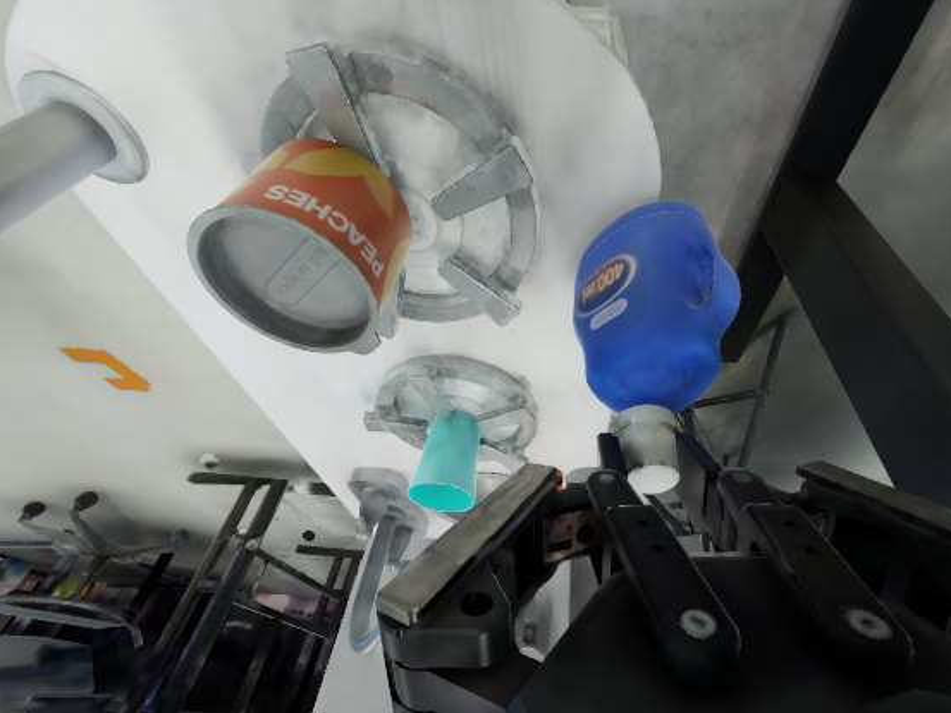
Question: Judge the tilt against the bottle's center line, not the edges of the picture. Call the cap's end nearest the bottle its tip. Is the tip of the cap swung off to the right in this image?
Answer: No.

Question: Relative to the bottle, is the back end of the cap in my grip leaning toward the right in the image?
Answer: Yes

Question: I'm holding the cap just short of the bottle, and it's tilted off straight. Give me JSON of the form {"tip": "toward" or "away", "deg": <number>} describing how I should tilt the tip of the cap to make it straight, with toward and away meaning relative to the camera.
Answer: {"tip": "toward", "deg": 3.7}

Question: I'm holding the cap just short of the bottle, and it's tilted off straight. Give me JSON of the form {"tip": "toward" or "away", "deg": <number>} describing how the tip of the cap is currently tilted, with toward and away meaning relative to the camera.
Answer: {"tip": "away", "deg": 3.7}

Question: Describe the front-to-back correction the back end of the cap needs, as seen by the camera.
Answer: Leaning away from the camera

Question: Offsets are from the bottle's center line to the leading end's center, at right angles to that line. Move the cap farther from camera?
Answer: No

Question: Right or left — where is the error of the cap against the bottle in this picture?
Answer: Left
